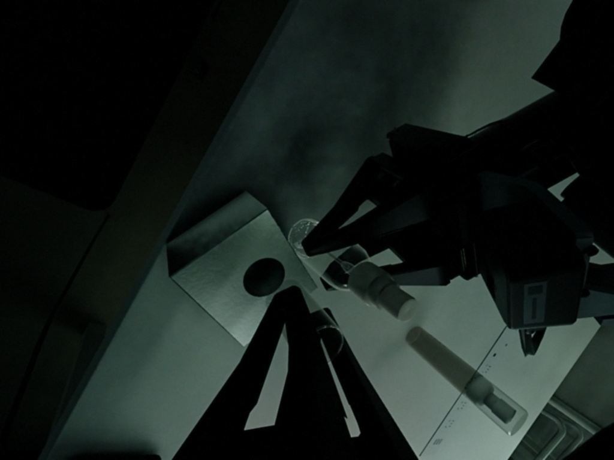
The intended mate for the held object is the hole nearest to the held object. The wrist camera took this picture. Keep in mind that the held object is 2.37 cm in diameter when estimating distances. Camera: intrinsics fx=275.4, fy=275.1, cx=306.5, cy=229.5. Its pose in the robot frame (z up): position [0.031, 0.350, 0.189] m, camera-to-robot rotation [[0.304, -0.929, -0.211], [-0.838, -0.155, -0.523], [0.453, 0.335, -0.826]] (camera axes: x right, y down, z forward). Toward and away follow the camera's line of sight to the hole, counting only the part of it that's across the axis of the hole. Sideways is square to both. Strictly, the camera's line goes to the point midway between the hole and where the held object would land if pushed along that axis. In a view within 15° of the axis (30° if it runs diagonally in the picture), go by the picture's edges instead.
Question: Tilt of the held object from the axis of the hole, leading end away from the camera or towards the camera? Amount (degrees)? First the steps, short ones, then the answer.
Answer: If it were straight, the held object would be seen about 41° from end-on
It's seen about 40° from end-on
Its back end leans 41 - 40 = 1° towards the camera, so its leading end points away from the camera
So: away, 1°

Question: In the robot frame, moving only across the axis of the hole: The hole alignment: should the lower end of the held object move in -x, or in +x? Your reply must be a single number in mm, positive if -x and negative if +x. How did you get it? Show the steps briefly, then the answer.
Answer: Move right ≈ -3.0 mm, along [0.72, -0.69, 0.00]
Move away from the camera ≈ -3.0 mm, along [-0.69, -0.72, 0.00]
x: -3.0 × 0.72 + -3.0 × -0.69 = -0.1 mm
So: 0.1

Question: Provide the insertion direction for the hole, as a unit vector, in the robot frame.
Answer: [0.00, 0.00, -1.00]

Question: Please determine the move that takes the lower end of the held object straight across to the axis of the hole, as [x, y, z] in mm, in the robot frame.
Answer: [-0.1, 4.2, 0.0]

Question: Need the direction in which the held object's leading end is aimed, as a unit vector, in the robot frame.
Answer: [-0.01, -0.01, -1.00]

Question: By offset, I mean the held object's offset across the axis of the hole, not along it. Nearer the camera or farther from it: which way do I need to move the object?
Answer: Nearer the camera.

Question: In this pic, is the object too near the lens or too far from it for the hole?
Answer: Too far

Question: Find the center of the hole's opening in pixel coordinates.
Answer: [264, 277]

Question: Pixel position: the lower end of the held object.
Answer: [285, 298]

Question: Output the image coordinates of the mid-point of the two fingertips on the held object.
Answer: [304, 304]

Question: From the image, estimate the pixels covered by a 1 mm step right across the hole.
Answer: 1.7

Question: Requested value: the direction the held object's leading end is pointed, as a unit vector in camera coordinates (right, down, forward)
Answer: [-0.45, -0.32, 0.84]

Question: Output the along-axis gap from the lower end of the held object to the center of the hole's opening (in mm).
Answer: 24.2 mm

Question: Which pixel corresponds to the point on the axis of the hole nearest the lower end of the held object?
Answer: [279, 298]

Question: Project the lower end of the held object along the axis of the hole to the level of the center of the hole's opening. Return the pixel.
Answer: [270, 278]

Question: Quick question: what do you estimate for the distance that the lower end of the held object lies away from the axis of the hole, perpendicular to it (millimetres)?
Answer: 4.2 mm
